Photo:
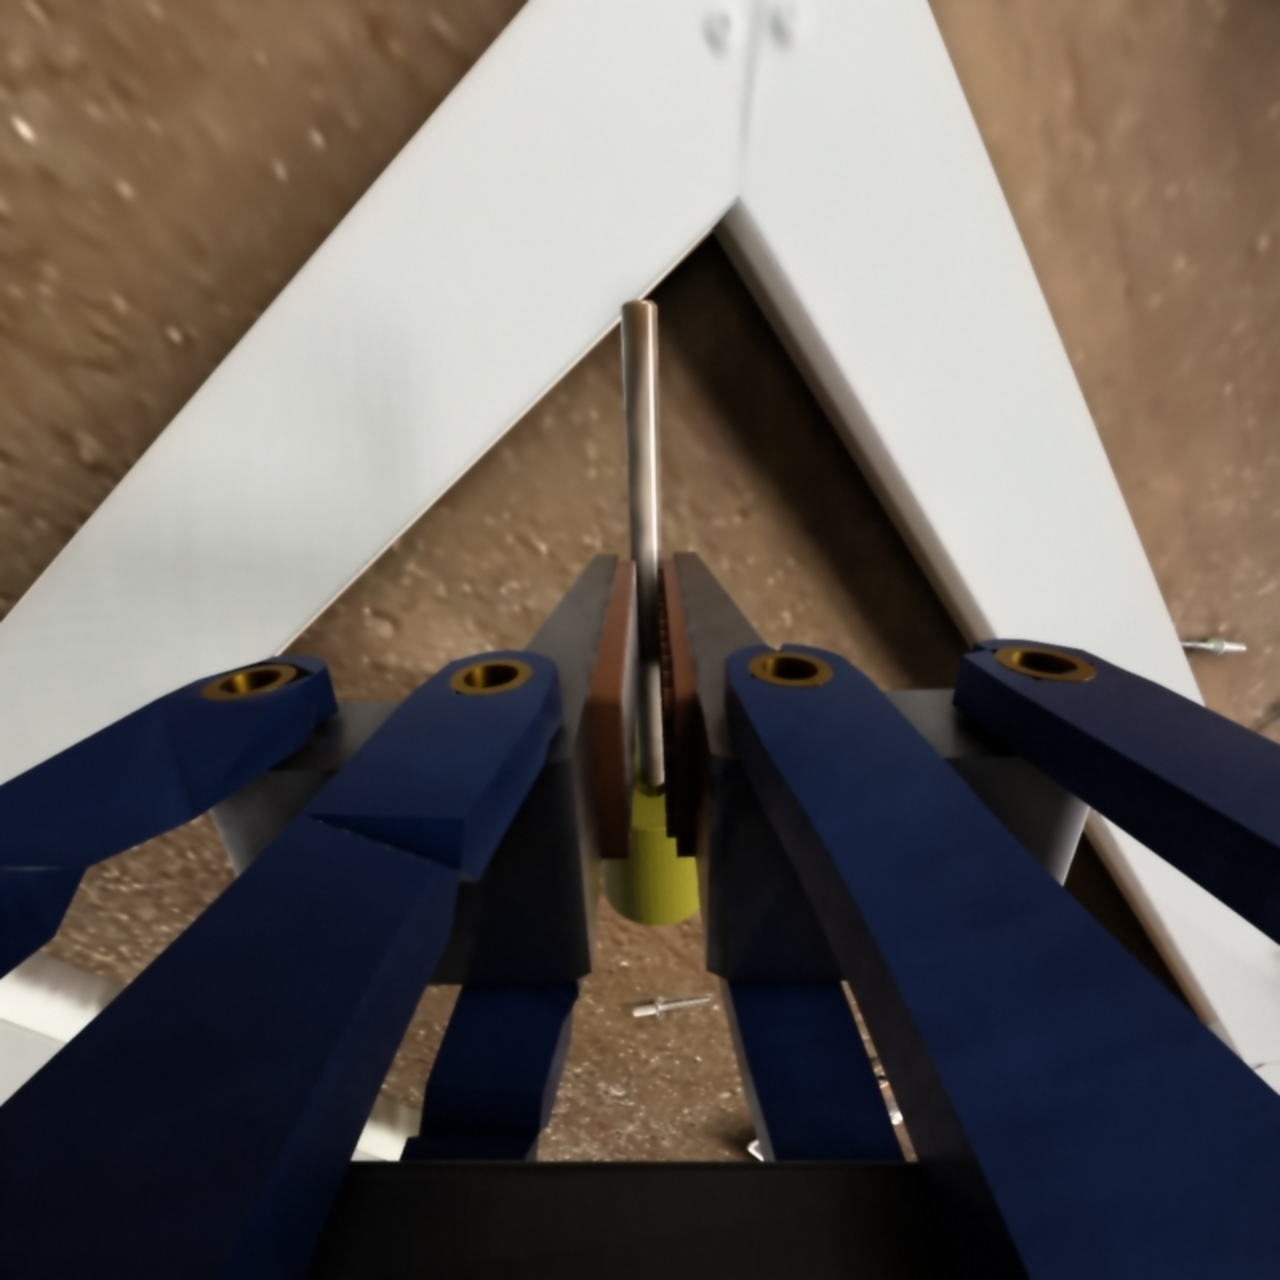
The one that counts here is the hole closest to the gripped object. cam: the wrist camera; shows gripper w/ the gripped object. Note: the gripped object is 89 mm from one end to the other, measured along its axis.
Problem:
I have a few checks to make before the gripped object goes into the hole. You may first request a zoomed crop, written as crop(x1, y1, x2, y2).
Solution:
crop(560, 660, 740, 840)
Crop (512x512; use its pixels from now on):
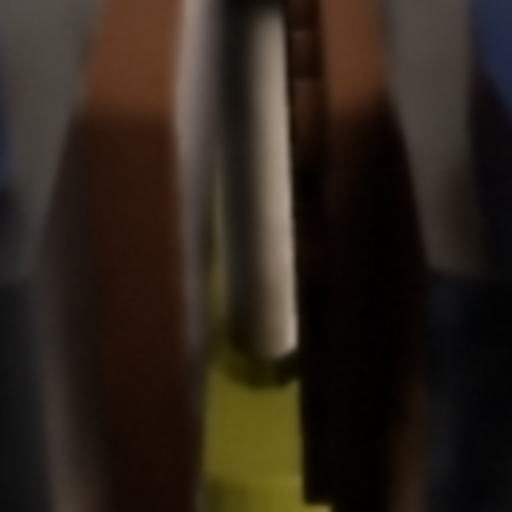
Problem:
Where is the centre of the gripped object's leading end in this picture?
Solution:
(262,340)
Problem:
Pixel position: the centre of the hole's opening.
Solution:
(263,357)
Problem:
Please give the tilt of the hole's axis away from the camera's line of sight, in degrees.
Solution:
50
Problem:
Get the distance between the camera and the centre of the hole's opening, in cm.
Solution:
12.0 cm
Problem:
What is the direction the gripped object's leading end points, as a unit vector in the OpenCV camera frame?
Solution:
[0.03, 0.94, 0.33]
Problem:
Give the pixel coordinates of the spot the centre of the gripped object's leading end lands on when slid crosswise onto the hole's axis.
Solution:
(263,339)
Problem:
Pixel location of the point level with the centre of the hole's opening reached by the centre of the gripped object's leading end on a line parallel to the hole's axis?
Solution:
(263,359)
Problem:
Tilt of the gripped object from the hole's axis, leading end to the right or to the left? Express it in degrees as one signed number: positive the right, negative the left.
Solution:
0
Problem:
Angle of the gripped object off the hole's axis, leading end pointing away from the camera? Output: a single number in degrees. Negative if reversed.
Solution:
-5
